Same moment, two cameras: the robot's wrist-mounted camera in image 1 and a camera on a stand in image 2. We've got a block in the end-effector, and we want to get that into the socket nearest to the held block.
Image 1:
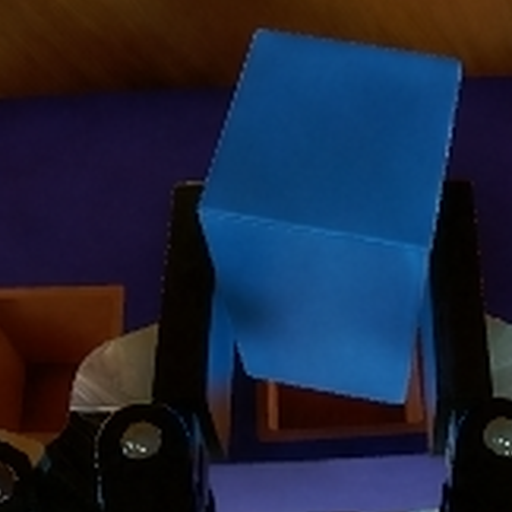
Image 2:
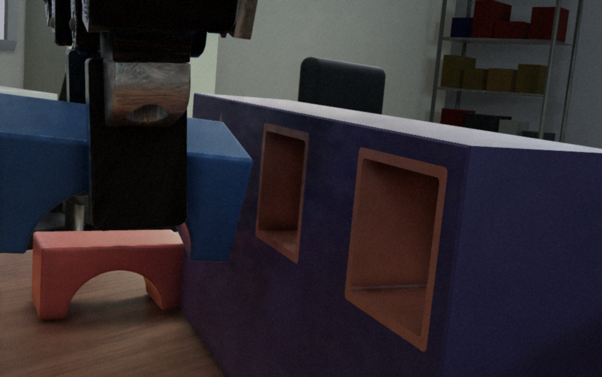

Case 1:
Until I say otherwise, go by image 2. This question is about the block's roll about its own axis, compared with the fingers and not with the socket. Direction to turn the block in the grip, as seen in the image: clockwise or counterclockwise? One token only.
counterclockwise
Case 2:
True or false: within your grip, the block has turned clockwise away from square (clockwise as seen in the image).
True
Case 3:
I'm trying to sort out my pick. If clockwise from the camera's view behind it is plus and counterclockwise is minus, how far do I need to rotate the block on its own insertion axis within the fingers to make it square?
-12.4°
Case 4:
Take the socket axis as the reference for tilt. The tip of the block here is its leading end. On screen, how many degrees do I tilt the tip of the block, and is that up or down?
3.7°, up
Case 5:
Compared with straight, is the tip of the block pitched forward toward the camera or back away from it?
The tip is pitched back away from the camera.
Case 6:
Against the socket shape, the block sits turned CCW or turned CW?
CW
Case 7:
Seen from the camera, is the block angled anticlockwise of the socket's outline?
No
